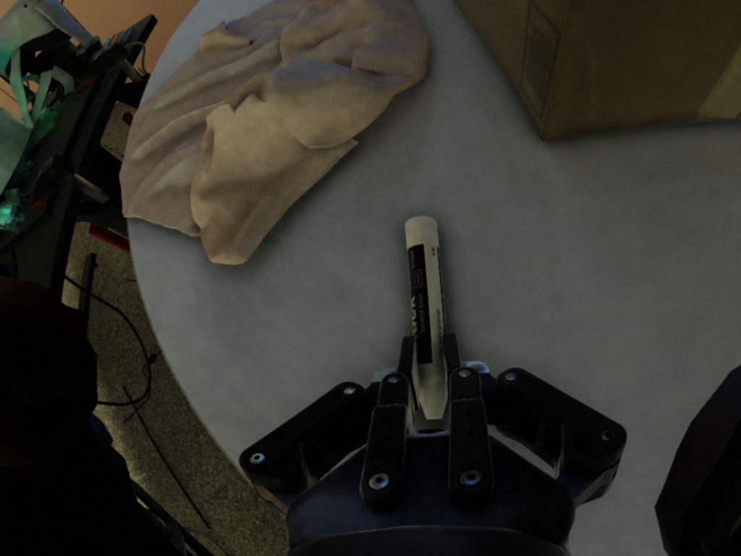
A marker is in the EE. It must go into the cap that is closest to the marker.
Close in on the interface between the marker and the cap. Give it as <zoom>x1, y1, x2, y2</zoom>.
<zoom>360, 340, 510, 490</zoom>
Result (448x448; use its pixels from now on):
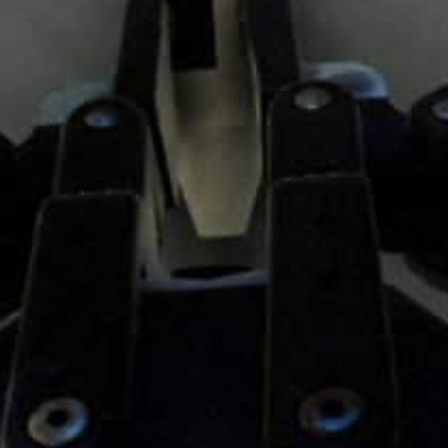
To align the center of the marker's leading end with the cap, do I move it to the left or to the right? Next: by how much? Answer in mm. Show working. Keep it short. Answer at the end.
Leading end at [222, 234], cap at [212, 272]
Gap along the axis ≈ 6.8 mm
Pushed straight in, it lands at [223, 273]
Its miss has a component of 10.7 px to the right
Scale that way ≈ 5.78 px/mm
Offset = 10.7 / 5.78 = 1.9 mm
Answer: left, 1.9 mm
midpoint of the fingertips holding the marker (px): [211, 30]
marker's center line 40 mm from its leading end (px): [210, 7]
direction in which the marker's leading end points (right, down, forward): [0.03, 0.95, -0.32]
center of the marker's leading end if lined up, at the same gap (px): [211, 234]
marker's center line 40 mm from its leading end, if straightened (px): [211, 7]
